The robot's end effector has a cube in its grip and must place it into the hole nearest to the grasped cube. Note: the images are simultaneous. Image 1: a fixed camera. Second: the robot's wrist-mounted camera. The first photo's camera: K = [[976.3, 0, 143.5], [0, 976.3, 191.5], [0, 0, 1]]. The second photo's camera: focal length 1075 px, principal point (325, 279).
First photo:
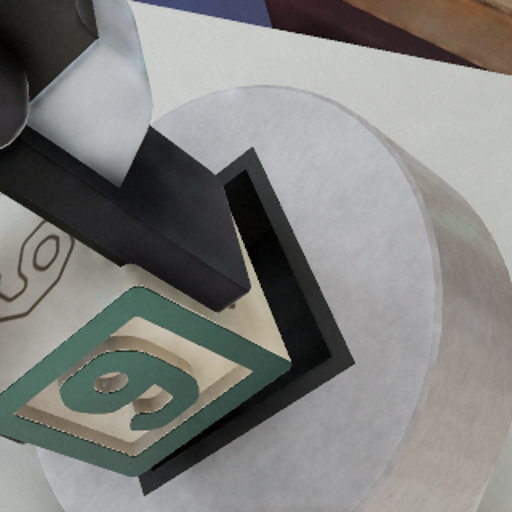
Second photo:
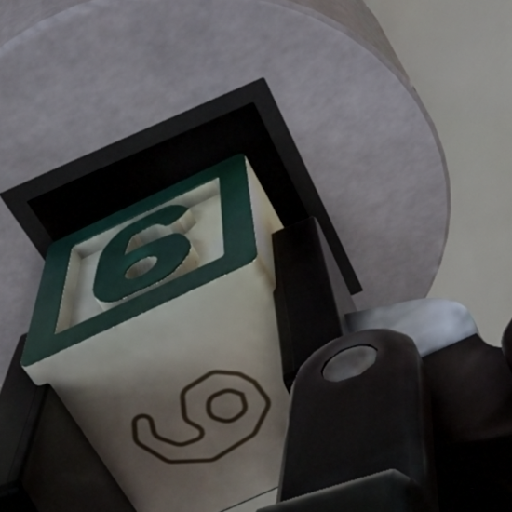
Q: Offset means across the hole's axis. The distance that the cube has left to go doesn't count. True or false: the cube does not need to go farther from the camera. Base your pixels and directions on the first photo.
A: False
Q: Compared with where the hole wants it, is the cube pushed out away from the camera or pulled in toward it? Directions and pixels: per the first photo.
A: Pulled in
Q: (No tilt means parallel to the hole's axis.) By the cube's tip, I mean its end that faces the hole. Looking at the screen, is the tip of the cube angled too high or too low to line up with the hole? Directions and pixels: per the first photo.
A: Too low
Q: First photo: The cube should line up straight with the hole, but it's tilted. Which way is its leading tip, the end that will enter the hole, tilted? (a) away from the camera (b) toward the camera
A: b
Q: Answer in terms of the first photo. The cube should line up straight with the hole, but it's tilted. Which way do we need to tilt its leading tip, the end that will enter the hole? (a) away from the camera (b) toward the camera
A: a
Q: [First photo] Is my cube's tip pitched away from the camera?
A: No.
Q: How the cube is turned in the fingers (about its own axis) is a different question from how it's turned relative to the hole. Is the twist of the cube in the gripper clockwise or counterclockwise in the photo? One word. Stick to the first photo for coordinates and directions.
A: counterclockwise
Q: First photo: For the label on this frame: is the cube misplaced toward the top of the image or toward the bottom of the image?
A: Bottom
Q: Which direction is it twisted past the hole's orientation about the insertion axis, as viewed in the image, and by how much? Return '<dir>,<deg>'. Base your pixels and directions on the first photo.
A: counterclockwise,2
